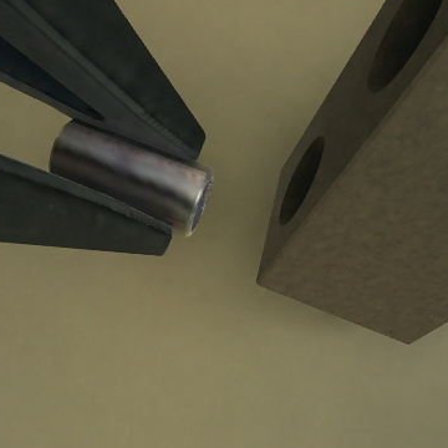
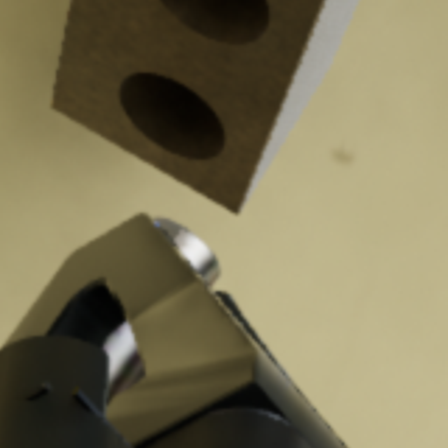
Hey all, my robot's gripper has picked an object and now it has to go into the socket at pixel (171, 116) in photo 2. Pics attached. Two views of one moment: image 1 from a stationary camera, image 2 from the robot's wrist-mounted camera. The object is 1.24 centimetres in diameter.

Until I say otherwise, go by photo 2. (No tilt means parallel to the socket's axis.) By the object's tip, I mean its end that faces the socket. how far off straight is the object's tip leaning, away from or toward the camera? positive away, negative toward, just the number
-8°
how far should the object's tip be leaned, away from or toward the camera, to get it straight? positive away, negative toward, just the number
+8°
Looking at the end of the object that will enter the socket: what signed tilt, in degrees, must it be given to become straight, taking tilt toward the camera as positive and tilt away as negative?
-8°
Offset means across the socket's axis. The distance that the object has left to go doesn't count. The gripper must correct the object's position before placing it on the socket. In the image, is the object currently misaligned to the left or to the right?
To the right
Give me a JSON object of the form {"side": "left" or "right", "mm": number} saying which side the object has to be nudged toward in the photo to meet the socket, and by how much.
{"side": "left", "mm": 11}
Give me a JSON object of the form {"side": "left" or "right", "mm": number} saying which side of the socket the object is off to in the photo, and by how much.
{"side": "right", "mm": 11}
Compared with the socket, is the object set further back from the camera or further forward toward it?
Further back
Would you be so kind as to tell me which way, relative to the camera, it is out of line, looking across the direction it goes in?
Away from the camera
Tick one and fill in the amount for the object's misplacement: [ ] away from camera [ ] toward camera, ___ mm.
Away from camera, 2 mm
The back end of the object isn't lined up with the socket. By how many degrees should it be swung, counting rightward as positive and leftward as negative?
+4°
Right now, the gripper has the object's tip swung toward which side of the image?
Right
